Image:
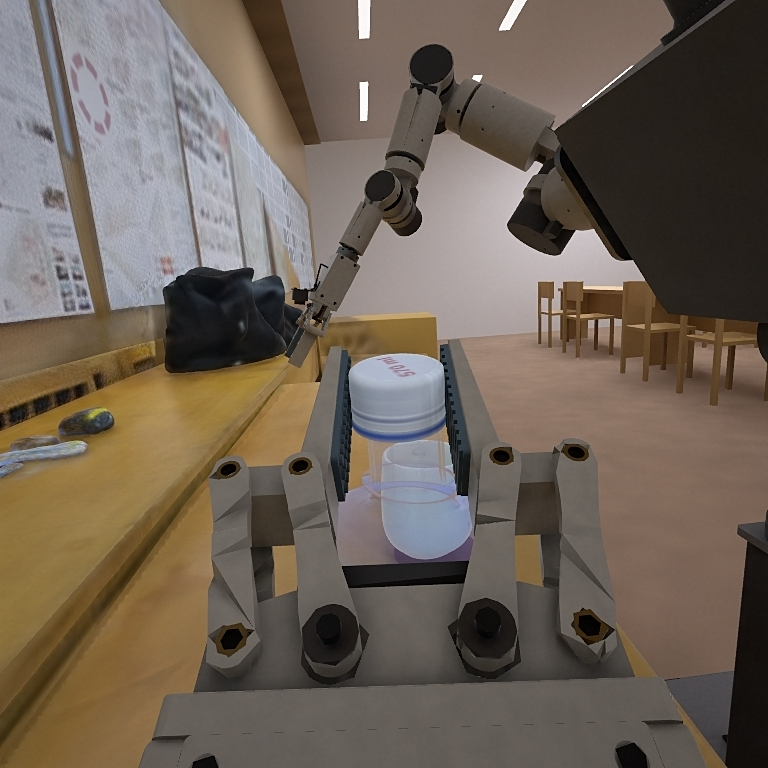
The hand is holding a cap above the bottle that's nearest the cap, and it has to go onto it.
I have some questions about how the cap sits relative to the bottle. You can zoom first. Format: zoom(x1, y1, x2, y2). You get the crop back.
zoom(320, 340, 480, 500)
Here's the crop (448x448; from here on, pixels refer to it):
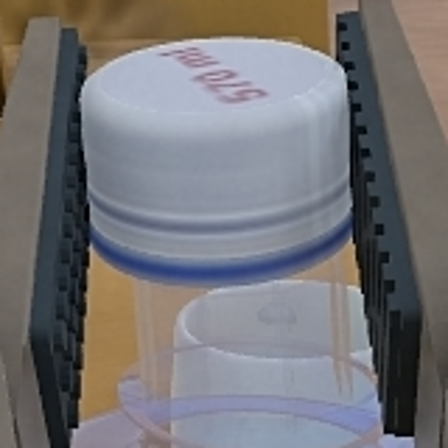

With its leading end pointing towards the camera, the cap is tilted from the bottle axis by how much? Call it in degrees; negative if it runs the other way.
-8

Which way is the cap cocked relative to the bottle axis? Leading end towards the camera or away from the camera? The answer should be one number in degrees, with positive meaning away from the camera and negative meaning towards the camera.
8

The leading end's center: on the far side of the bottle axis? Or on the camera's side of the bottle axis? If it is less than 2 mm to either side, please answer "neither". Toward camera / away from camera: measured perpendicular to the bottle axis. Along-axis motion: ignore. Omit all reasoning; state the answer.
far side

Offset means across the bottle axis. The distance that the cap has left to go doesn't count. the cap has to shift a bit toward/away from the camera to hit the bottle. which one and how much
toward, 2.9 mm

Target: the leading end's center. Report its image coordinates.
(221, 227)

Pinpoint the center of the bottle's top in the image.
(237, 261)

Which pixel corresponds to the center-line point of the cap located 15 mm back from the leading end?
(215, 118)

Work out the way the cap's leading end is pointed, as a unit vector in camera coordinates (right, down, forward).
[0.07, 0.94, 0.35]

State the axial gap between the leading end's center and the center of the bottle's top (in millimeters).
3.7

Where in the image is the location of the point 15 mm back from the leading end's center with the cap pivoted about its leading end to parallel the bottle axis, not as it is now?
(214, 113)

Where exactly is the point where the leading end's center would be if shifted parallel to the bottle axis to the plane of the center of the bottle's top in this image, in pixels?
(223, 255)
